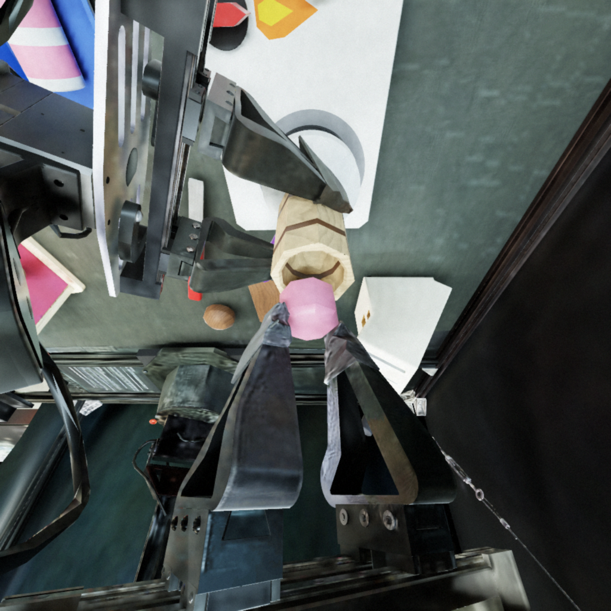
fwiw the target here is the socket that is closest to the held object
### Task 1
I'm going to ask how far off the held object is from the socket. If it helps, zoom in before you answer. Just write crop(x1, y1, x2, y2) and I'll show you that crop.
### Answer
crop(210, 210, 360, 360)
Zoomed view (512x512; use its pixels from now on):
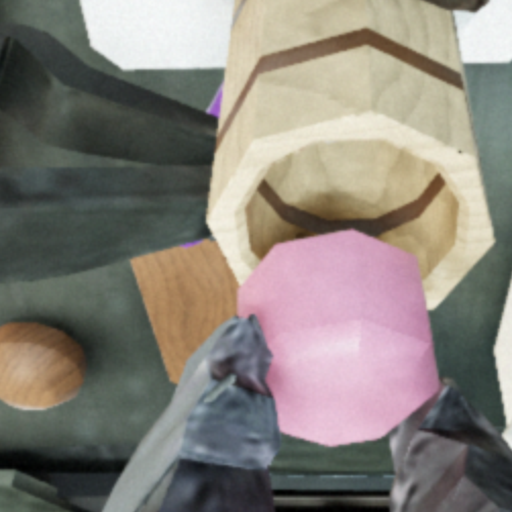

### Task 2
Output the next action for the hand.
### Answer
Swing the held object's back end 3° left and 4° to the near side, pivoting on its leading end. Shift the held object 3 mm right and 3 mm to the near side. Then guide it straight in.

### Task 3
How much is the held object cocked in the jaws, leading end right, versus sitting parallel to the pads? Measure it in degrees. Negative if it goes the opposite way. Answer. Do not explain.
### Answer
0

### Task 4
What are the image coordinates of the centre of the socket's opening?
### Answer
(353, 231)

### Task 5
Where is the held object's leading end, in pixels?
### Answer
(332, 274)

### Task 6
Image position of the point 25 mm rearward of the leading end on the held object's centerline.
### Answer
(342, 409)

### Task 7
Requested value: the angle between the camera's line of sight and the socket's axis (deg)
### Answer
42°

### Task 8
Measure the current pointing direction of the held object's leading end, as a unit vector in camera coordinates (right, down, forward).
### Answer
[-0.06, -0.79, 0.62]

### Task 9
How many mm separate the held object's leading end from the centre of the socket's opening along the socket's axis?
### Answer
6 mm

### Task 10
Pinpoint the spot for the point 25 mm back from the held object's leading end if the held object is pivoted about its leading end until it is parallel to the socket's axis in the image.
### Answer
(331, 403)

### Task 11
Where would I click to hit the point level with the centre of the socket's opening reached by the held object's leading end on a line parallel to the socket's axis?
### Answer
(332, 248)
